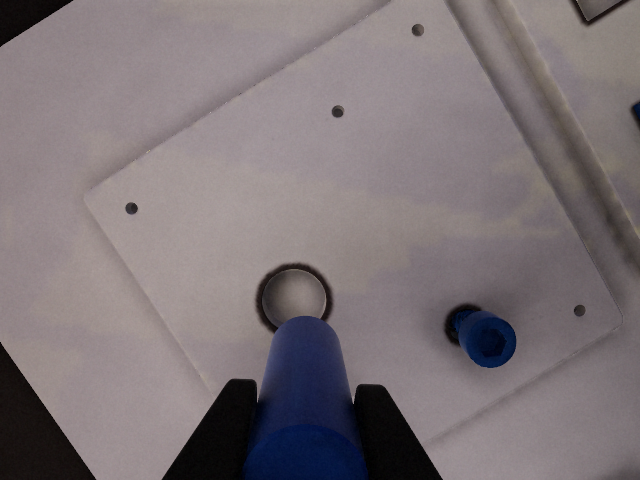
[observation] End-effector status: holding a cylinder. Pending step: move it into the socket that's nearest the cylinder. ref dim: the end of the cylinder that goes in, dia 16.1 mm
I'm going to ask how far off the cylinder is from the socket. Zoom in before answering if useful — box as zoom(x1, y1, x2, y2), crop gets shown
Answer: zoom(150, 120, 510, 480)
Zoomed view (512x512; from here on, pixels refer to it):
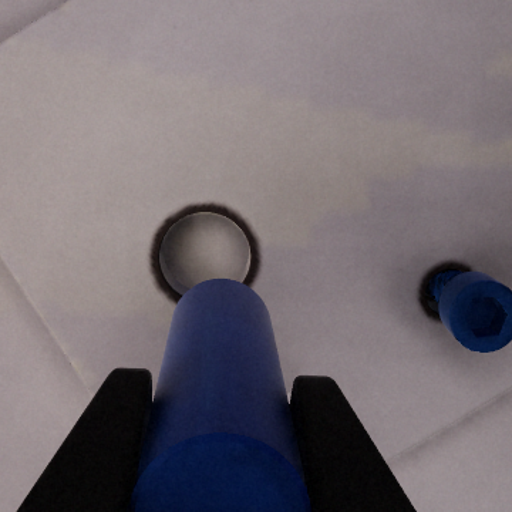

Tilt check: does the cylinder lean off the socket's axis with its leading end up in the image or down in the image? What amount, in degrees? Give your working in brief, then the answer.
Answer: Leading end at (221, 327)
30 mm back along its center line: (222, 417)
If it were straight, that would be at (221, 412)
The difference has a component of 5.5 px down in the image
At about 8.61 px/mm, that's 5.5 / 8.61 = 0.6 mm
Its back end leans asin(0.6 / 30) = 1° that way, so its leading end points up in the image
Answer: 1 degree up

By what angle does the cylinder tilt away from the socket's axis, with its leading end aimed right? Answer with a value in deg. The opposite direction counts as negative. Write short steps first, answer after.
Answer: Leading end at (221, 327)
30 mm back along its center line: (222, 417)
If it were straight, that would be at (221, 412)
The difference has a component of 0.8 px right
At about 8.94 px/mm, that's 0.8 / 8.94 = 0.1 mm
Its back end leans asin(0.1 / 30) = 0° that way
Answer: 0

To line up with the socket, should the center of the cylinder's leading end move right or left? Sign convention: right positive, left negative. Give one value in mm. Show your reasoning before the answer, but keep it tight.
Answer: Leading end at (221, 327), socket at (205, 257)
Gap along the axis ≈ 28.2 mm
Pushed straight in, it lands at (221, 281)
Its miss has a component of 16.6 px right
Scale that way ≈ 5.09 px/mm
Offset = 16.6 / 5.09 = 3.3 mm
Answer: -3.3

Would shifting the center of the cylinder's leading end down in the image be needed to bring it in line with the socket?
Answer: no

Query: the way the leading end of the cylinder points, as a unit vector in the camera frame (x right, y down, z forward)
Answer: [-0.03, -0.11, 0.99]

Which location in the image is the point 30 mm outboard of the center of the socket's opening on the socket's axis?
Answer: (200, 300)
